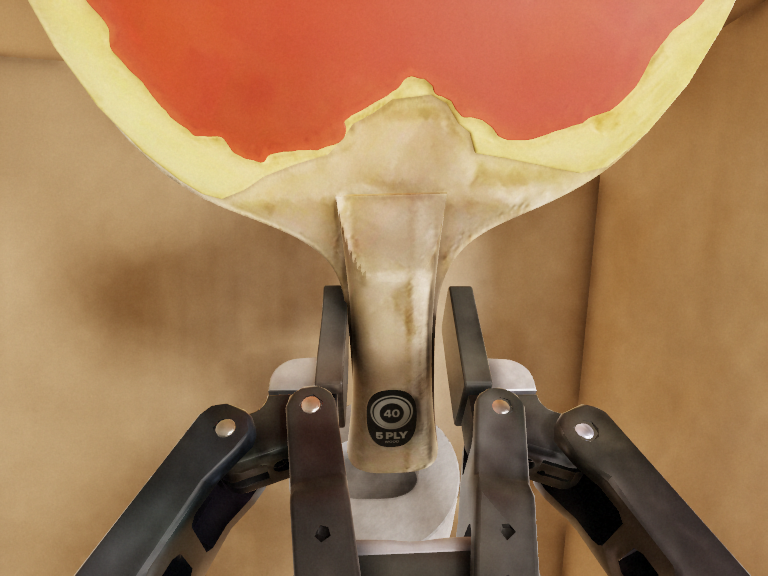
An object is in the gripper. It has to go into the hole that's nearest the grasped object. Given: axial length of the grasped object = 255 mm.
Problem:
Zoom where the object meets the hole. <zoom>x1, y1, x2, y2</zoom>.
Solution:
<zoom>150, 136, 590, 576</zoom>
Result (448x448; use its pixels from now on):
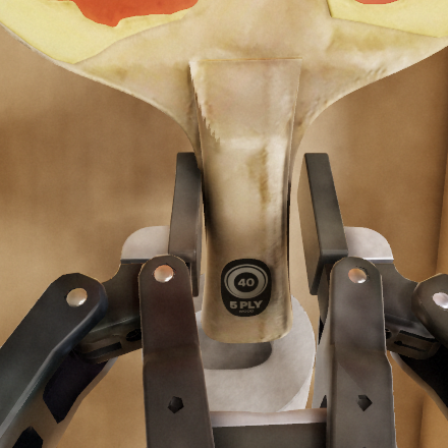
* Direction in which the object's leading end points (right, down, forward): [-0.01, 0.83, 0.55]

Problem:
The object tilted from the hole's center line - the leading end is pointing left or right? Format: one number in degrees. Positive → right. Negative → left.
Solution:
-1
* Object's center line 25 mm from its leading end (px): [248, 268]
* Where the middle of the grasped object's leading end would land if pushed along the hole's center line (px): [246, 339]
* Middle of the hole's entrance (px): [228, 338]
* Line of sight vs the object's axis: 39 deg

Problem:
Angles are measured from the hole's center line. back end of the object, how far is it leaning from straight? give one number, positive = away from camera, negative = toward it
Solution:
+5°

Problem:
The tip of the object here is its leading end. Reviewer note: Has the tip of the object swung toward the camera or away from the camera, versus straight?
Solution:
The tip has swung 5° toward the camera.
